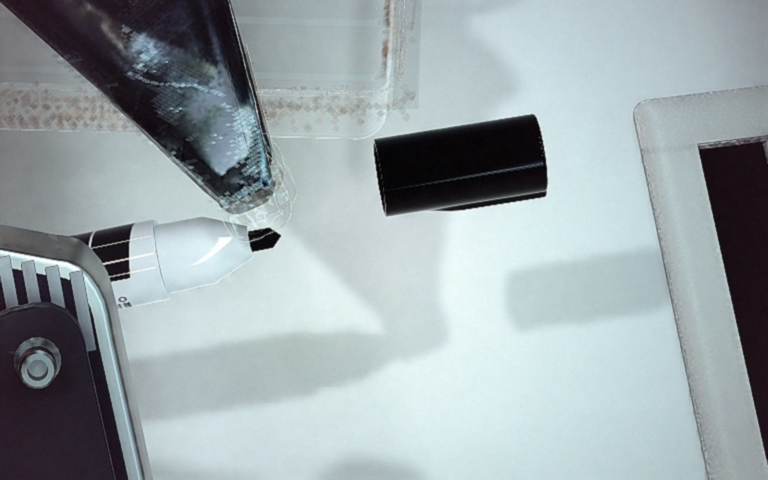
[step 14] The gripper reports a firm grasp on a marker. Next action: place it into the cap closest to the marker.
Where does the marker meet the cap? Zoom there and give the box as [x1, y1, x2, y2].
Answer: [130, 40, 450, 360]
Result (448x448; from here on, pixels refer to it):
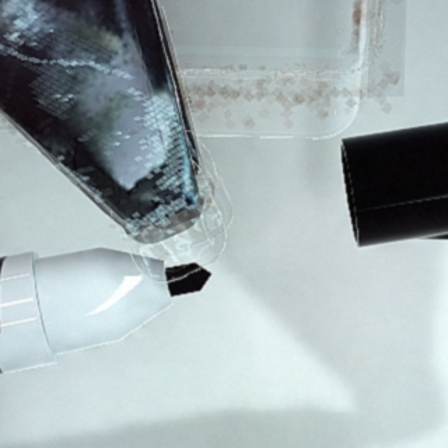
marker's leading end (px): [211, 273]
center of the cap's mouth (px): [349, 193]
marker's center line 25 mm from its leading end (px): [31, 309]
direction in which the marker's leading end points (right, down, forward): [0.98, -0.19, -0.04]
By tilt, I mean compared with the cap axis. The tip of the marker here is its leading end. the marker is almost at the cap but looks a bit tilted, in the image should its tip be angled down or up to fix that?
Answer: its tip should be angled down.
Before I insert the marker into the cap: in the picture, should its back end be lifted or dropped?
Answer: Lifted
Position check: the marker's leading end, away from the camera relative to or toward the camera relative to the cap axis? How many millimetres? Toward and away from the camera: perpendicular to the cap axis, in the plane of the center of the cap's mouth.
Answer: Can't tell exactly from this view: probably between 0.0 mm and 14.0 mm away. I'd look again from closer, or from another side.
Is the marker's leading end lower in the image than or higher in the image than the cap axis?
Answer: lower
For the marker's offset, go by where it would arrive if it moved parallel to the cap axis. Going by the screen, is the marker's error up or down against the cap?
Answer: The error is down on the screen.
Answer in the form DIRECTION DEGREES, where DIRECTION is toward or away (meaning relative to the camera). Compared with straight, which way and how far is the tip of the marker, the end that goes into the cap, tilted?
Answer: toward 6
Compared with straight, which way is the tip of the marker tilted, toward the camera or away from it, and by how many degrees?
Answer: Toward the camera, 6°
